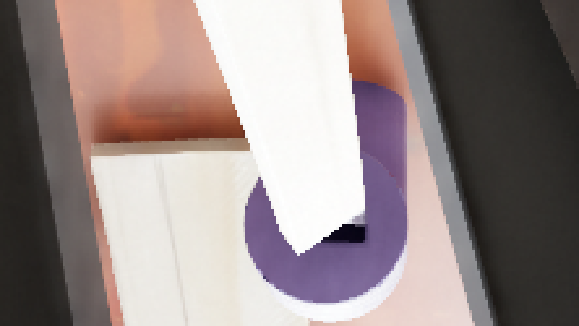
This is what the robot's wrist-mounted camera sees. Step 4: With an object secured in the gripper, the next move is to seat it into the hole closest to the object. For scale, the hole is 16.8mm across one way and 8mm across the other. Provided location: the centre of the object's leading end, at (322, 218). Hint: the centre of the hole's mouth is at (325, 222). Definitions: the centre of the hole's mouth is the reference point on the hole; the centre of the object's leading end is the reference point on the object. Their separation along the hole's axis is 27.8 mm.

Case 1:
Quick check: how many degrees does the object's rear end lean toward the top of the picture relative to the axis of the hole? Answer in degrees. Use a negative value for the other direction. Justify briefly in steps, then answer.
Leading end at (322, 218)
50 mm back along its center line: (307, 159)
If it were straight, that would be at (306, 153)
The difference has a component of 5.1 px toward the bottom of the picture
At about 6.31 px/mm, that's 5.1 / 6.31 = 0.8 mm
Its rear end leans asin(0.8 / 50) = 1° that way, so its leading end points toward the top of the picture
=> -1

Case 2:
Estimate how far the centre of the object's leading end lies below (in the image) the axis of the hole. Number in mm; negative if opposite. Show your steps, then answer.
Leading end at (322, 218), hole at (325, 222)
Gap along the axis ≈ 27.8 mm
Pushed straight in, it lands at (329, 245)
Its miss has a component of 23.0 px toward the bottom of the picture
Scale that way ≈ 4.82 px/mm
Offset = 23.0 / 4.82 = 4.8 mm
=> 4.8

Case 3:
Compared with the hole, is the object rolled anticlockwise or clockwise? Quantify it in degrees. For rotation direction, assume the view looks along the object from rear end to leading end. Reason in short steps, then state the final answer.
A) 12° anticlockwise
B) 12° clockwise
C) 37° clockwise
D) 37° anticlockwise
Across its leading end, its midline runs from (289, 242) to (356, 194)
Matched to the hole, that would run from (281, 217) to (364, 219)
So it's rolled about 37° anticlockwise
=> D

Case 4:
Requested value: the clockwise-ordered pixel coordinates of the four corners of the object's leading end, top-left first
(279, 228), (346, 180), (366, 208), (298, 256)

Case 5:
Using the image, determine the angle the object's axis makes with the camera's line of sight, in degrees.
11°

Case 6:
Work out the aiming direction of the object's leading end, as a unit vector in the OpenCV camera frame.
[0.06, 0.25, 0.97]

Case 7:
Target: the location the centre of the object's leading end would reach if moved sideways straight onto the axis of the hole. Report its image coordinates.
(318, 193)

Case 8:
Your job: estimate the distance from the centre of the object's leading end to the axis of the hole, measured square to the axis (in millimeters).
4.8 mm
